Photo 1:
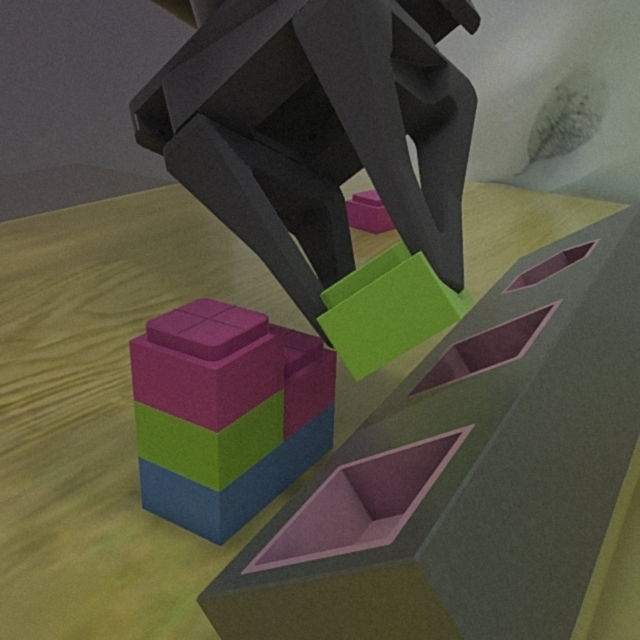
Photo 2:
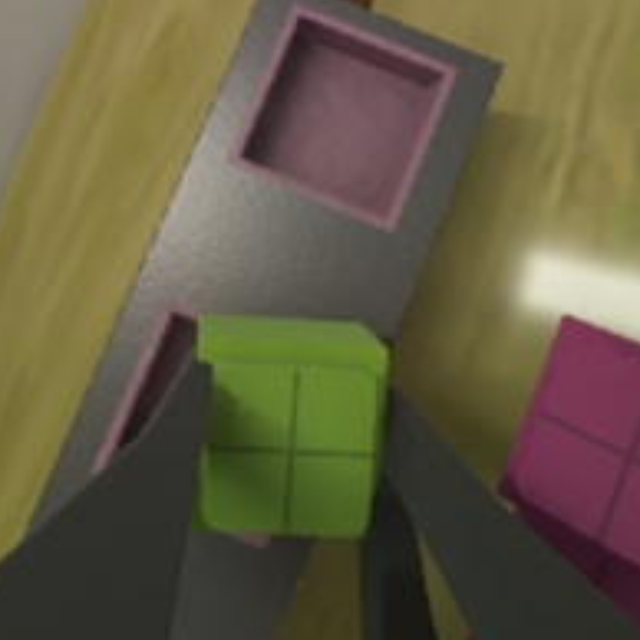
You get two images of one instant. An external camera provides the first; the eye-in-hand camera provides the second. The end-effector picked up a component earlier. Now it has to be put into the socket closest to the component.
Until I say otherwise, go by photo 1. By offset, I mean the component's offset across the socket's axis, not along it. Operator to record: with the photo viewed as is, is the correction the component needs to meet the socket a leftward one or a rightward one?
Rightward
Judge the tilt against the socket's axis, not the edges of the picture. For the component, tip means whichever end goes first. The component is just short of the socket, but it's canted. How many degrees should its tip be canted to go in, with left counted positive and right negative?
+2.3°
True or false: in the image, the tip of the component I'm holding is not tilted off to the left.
True
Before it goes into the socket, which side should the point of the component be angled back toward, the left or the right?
It should be angled back toward the left.
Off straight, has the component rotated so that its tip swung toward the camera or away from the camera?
Toward the camera
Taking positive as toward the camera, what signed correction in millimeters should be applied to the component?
-5.1 mm
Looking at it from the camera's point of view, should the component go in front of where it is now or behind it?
behind
